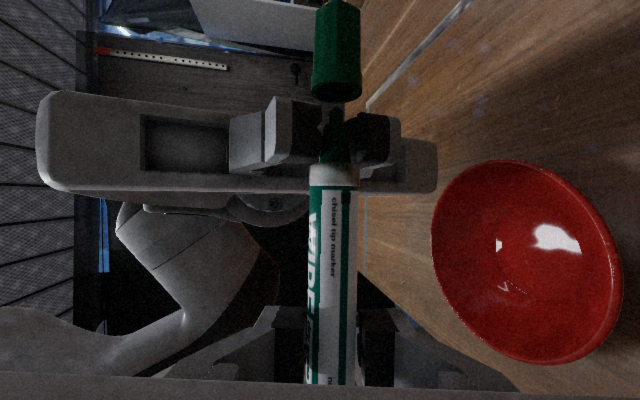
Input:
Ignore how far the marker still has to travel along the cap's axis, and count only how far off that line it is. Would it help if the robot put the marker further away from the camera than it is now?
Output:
Yes
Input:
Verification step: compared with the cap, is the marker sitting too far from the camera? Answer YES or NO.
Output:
NO
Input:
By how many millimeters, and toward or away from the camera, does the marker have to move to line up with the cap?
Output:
3 mm away from the camera.
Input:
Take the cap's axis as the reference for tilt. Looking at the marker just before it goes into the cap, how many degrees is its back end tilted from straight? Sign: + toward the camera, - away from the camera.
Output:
-2°
